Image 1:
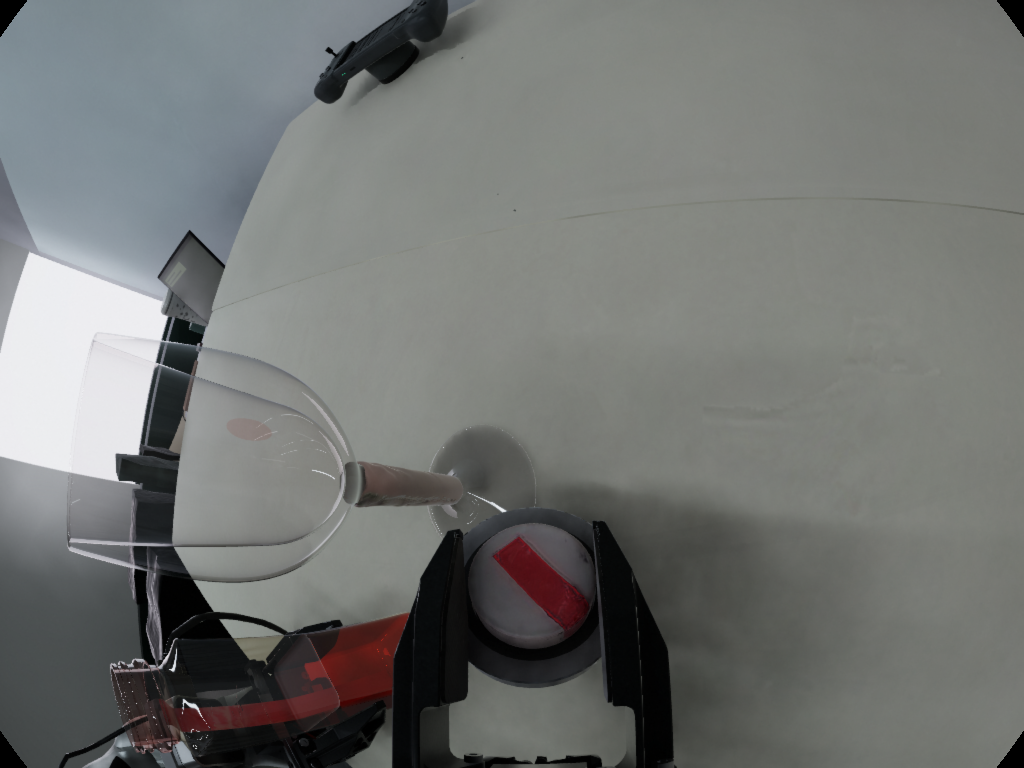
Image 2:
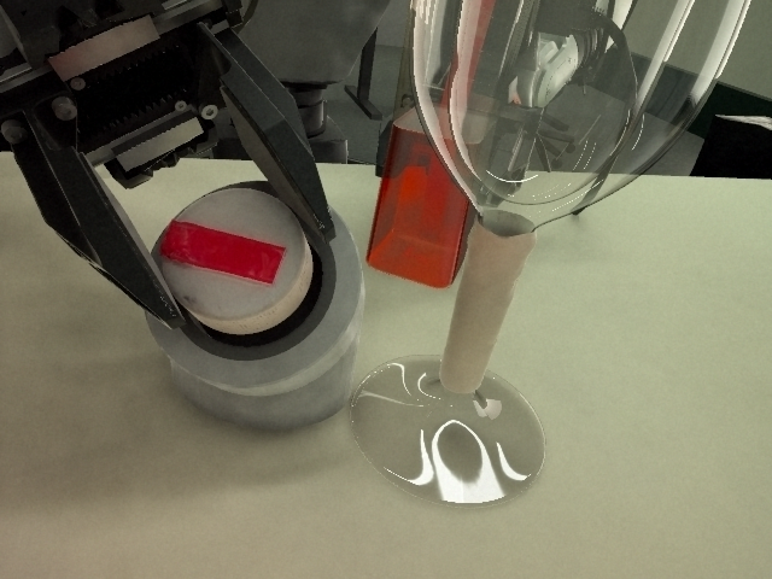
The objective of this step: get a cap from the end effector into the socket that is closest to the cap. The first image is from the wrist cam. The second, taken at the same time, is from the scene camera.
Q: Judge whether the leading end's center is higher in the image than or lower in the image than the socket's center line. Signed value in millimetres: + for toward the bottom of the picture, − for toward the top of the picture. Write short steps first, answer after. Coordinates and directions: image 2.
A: Leading end at [245, 269], socket at [251, 277]
Gap along the axis ≈ 2.7 mm
Pushed straight in, it lands at [248, 272]
Its miss has a component of 4.8 px toward the top of the picture
Scale that way ≈ 3.18 px/mm
Offset = 4.8 / 3.18 = 1.5 mm
Answer: -1.5
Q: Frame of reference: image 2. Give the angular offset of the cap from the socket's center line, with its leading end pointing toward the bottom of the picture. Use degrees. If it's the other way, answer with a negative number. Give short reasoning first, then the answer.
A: Leading end at [245, 269]
10 mm back along its center line: [237, 256]
If it were straight, that would be at [236, 256]
The difference has a component of 0.0 px toward the bottom of the picture
At about 3.4 px/mm, that's 0.0 / 3.4 = 0.0 mm
Its rear end leans asin(0.0 / 10) = 0° that way
Answer: 0
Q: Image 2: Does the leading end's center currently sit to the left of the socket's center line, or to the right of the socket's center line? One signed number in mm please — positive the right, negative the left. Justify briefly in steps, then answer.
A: Leading end at [245, 269], socket at [251, 277]
Gap along the axis ≈ 2.7 mm
Pushed straight in, it lands at [248, 272]
Its miss has a component of 3.8 px to the left
Scale that way ≈ 3.35 px/mm
Offset = 3.8 / 3.35 = 1.1 mm
Answer: -1.1
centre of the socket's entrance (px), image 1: [533, 589]
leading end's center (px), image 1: [533, 592]
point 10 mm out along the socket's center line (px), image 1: [532, 579]
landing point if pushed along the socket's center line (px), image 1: [533, 594]
